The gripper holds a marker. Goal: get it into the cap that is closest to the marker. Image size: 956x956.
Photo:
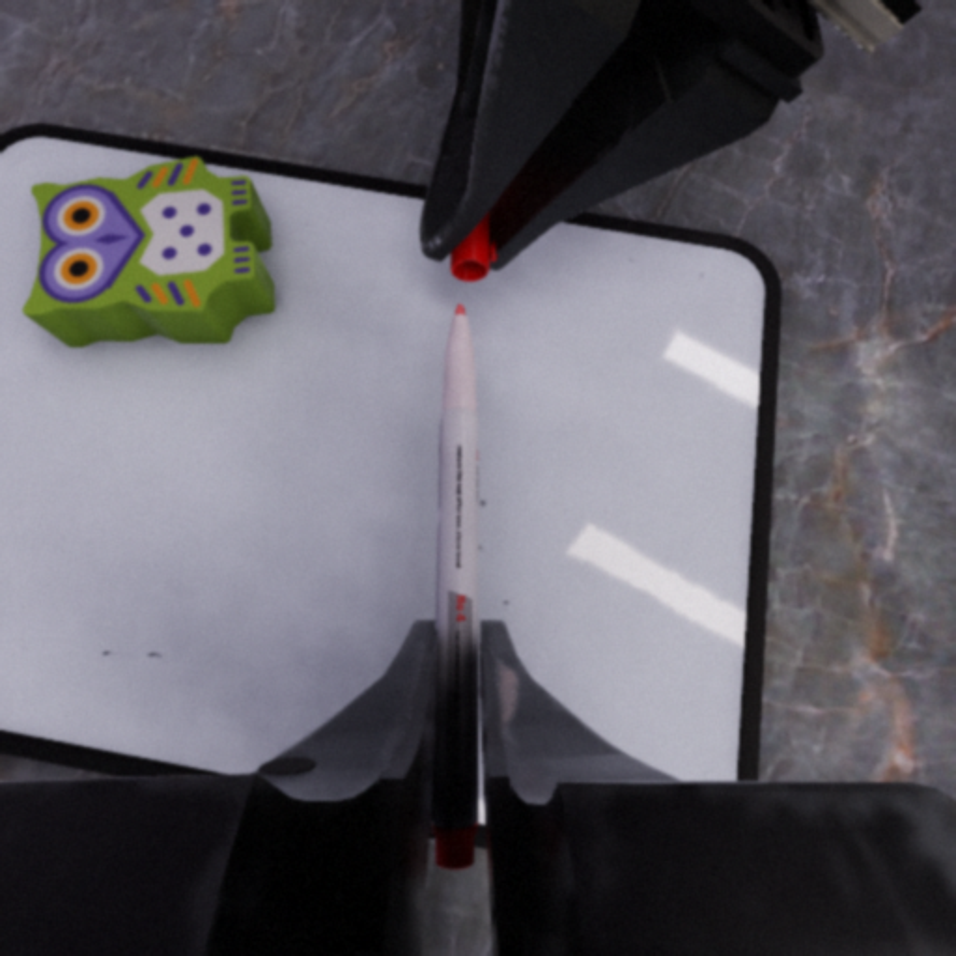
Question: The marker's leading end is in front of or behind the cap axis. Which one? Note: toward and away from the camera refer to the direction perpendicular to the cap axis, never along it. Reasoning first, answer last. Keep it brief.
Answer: Leading end at x=460, y=304, cap at x=469, y=270
Gap along the axis ≈ 8.2 mm
Pushed straight in, it lands at x=460, y=278
Its miss has a component of 7.6 px away from the viewer
Scale that way ≈ 2.12 px/mm
Offset = 7.6 / 2.12 = 3.6 mm
=> behind

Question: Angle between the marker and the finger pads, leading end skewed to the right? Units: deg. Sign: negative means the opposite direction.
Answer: 1

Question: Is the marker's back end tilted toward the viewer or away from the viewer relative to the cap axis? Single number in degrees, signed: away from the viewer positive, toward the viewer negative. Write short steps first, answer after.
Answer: Leading end at x=460, y=304
50 mm back along its center line: x=458, y=479
If it were straight, that would be at x=460, y=482
The difference has a component of 2.1 px toward the viewer
At about 0.96 px/mm, that's 2.1 / 0.96 = 2.2 mm
Its back end leans asin(2.2 / 50) = 3° that way, so its leading end points away from the viewer
=> -3

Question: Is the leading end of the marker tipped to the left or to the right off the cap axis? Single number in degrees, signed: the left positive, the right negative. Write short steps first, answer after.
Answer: Leading end at x=460, y=304
50 mm back along its center line: x=458, y=479
If it were straight, that would be at x=460, y=482
The difference has a component of 1.6 px to the left
At about 3.98 px/mm, that's 1.6 / 3.98 = 0.4 mm
Its back end leans asin(0.4 / 50) = 0° that way
=> 0

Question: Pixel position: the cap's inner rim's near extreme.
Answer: x=470, y=261

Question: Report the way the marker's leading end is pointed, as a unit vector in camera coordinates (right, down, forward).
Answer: [0.00, -0.96, 0.29]

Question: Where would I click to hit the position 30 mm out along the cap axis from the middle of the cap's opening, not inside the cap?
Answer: x=470, y=373

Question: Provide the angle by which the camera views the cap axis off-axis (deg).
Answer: 56°

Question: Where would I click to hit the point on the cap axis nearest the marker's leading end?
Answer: x=470, y=297
